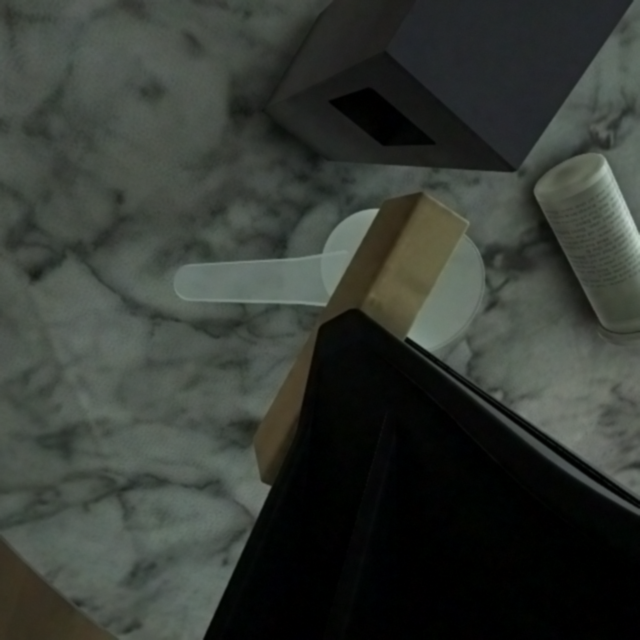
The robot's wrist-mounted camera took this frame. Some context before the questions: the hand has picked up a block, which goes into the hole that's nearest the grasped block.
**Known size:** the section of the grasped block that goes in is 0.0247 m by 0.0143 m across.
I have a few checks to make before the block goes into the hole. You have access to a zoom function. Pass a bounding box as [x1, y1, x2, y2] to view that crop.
[310, 40, 640, 370]
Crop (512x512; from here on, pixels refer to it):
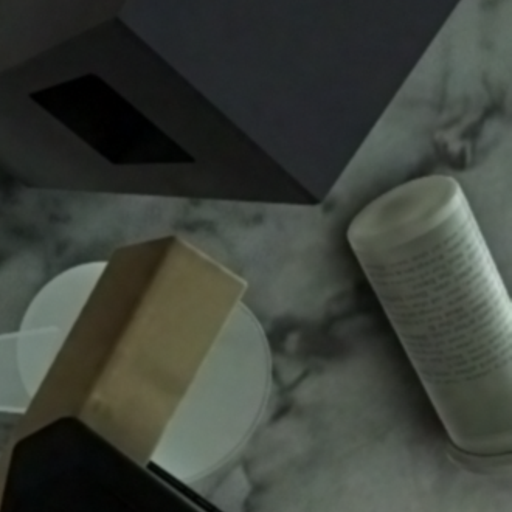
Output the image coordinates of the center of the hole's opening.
(105, 125)
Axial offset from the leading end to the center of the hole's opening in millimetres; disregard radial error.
7.2 mm
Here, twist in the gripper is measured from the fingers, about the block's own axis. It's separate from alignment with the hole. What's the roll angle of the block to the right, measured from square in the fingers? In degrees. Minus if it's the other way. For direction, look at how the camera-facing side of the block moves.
-18
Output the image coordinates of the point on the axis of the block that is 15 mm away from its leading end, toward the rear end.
(132, 345)
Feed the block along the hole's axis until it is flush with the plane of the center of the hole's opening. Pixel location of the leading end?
(204, 223)
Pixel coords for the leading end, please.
(178, 262)
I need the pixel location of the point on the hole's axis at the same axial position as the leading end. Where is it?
(76, 171)
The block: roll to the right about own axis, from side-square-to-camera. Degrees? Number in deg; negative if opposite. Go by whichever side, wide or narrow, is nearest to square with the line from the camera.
20
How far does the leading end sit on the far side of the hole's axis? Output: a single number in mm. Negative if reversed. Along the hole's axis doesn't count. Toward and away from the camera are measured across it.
15.3
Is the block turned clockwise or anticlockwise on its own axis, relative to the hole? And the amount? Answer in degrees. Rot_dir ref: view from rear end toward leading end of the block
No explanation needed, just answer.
8 degrees anticlockwise
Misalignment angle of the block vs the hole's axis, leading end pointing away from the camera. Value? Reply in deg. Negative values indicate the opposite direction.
5
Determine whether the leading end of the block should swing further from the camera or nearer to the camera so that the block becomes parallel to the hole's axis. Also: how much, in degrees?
5 degrees nearer
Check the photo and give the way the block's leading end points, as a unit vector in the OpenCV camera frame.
[0.48, -0.87, -0.04]
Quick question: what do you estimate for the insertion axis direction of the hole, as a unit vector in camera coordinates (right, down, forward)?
[0.54, -0.83, -0.13]
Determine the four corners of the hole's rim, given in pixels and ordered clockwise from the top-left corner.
(26, 94), (94, 72), (198, 162), (113, 164)
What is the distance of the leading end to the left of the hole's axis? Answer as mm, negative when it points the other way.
-20.1
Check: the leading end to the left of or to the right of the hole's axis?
right
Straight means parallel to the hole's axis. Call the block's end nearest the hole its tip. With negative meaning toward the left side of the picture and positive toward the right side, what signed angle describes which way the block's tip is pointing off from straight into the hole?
-4°
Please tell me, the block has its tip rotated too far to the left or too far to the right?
Too far to the left.
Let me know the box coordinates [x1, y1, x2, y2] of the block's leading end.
[115, 231, 251, 287]
